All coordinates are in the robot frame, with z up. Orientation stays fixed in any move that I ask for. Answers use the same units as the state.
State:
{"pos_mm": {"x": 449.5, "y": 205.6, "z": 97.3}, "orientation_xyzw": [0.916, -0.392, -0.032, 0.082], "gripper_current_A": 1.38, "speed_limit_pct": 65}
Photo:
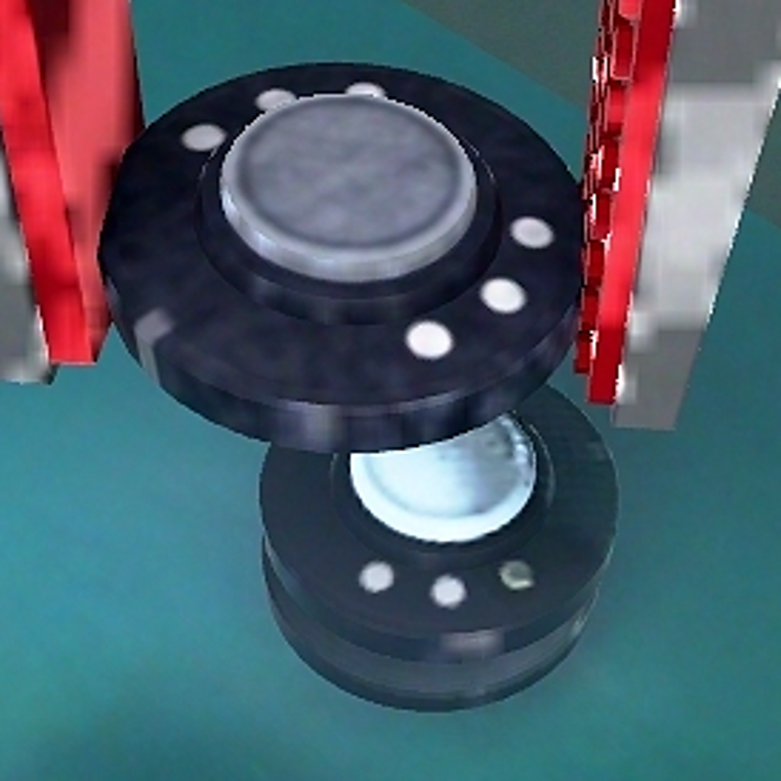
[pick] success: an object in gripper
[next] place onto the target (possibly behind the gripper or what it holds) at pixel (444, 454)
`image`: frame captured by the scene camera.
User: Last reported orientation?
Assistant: [0.916, -0.392, -0.032, 0.082]

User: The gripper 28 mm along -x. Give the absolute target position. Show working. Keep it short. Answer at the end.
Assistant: Now at {"x": 449.5, "y": 205.6, "z": 97.3}
Move by {"x": -28.0, "y": 0.0, "z": 0.0}
x: 449.5 - 28.0 = 421.5
y: 205.6 + 0.0 = 205.6
z: 97.3 + 0.0 = 97.3
Answer: {"x": 421.5, "y": 205.6, "z": 97.3}

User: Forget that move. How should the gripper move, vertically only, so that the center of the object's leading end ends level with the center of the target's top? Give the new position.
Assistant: {"x": 449.5, "y": 205.6, "z": 67.2}
